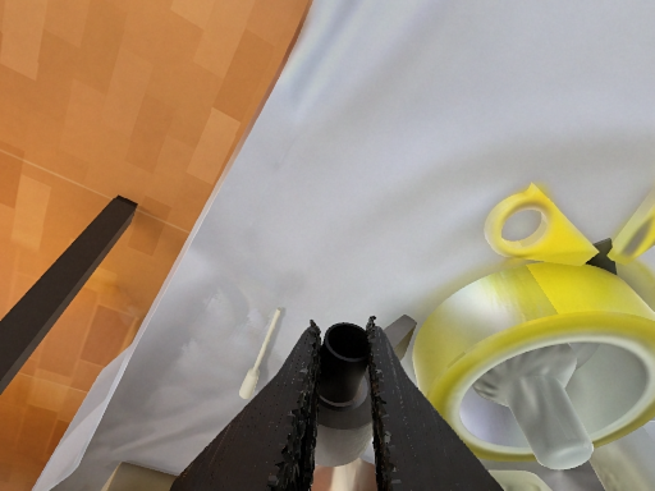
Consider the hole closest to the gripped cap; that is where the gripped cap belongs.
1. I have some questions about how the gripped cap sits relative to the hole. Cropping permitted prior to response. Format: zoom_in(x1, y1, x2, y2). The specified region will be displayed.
zoom_in(260, 320, 390, 450)
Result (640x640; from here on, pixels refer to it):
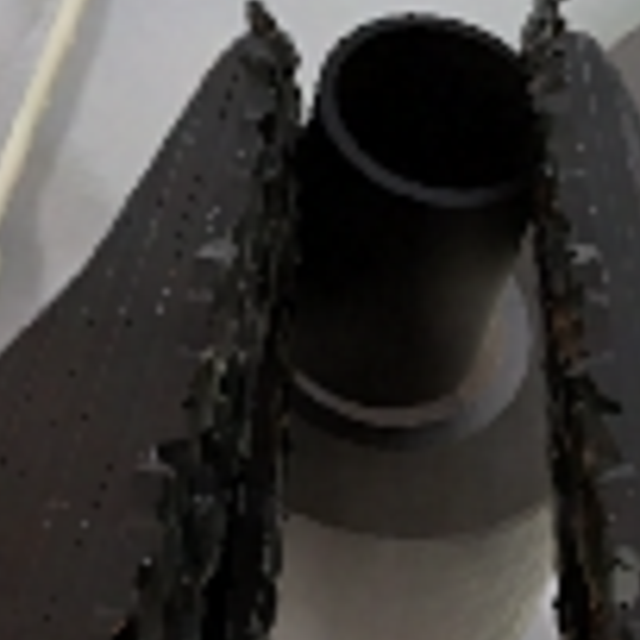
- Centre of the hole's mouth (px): [384, 314]
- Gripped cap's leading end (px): [373, 316]
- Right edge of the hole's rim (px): [504, 350]
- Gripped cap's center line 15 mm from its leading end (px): [411, 194]
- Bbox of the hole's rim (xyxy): [263, 214, 505, 425]
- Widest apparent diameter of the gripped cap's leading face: 228 px
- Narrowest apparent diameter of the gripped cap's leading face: 187 px
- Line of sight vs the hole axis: 37°
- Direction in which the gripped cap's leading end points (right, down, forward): [-0.18, 0.81, 0.56]
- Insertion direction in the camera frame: [-0.15, 0.82, 0.56]
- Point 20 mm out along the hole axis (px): [427, 150]
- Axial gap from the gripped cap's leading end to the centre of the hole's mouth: 1.8 mm
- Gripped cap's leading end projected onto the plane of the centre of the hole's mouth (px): [370, 330]
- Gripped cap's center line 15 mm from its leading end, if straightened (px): [404, 193]
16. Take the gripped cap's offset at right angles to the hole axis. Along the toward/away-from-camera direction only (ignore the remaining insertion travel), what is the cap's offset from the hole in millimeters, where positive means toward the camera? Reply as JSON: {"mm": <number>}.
{"mm": 1.8}
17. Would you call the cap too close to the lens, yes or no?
Yes
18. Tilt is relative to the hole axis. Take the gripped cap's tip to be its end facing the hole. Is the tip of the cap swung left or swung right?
It's swung left.
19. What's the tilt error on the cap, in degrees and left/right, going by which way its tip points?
2° left
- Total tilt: 2°
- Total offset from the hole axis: 2.0 mm
